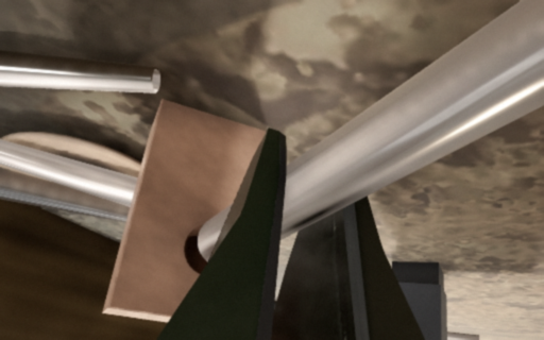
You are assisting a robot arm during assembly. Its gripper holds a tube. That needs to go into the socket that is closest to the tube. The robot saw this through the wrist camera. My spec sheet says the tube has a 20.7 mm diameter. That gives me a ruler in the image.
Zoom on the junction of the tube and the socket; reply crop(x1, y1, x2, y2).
crop(150, 180, 290, 320)
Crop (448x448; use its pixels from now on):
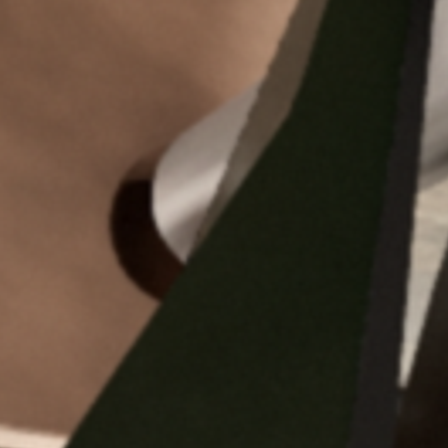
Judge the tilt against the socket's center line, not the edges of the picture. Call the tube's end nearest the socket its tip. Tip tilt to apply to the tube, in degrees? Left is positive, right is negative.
+3°
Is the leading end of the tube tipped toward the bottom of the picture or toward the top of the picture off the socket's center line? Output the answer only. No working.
Up
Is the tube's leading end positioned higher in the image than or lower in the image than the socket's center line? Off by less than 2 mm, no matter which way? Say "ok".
Higher
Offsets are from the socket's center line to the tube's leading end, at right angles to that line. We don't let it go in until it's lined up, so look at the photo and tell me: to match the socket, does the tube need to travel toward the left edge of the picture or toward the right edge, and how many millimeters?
Toward the left edge, 4.5 mm
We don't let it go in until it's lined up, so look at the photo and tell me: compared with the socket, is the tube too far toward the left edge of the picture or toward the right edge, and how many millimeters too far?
Toward the right edge, 4.5 mm
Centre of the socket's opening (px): [193, 223]
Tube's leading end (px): [231, 197]
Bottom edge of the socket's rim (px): [188, 309]
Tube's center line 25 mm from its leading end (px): [285, 165]
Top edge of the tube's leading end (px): [236, 118]
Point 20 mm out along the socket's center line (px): [240, 192]
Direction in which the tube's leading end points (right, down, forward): [-0.34, 0.30, 0.89]
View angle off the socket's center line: 18°
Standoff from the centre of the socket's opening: 1.5 mm
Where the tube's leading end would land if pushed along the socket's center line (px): [228, 199]
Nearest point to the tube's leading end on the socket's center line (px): [196, 221]
